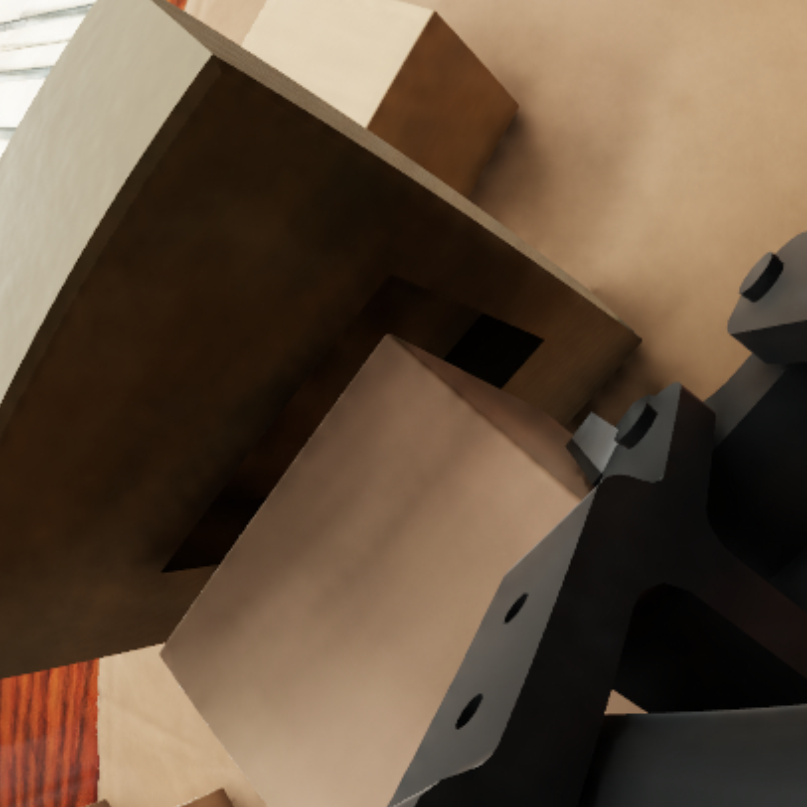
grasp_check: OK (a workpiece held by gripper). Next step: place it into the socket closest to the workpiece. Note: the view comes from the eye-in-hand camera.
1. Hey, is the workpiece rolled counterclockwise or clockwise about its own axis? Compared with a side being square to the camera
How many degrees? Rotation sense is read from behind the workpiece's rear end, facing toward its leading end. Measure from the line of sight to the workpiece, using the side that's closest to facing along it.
21 degrees counterclockwise
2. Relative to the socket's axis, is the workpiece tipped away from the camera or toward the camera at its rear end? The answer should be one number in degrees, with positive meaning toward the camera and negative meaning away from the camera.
6
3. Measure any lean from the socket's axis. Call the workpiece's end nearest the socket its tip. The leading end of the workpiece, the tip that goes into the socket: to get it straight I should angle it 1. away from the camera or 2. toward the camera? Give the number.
2
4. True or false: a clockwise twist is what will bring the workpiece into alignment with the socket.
False
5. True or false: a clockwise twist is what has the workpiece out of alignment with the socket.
True
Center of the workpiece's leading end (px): x=374, y=519
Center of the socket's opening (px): x=374, y=443
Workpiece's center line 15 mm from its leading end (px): x=434, y=581
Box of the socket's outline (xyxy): [159, 273, 545, 573]
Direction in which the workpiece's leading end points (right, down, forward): [-0.67, -0.58, 0.46]
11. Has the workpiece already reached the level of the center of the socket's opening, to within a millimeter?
No
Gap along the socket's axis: 11 mm
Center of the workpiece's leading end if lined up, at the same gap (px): x=412, y=489
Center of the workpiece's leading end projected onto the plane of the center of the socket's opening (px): x=337, y=472
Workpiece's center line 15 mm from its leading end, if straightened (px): x=431, y=587
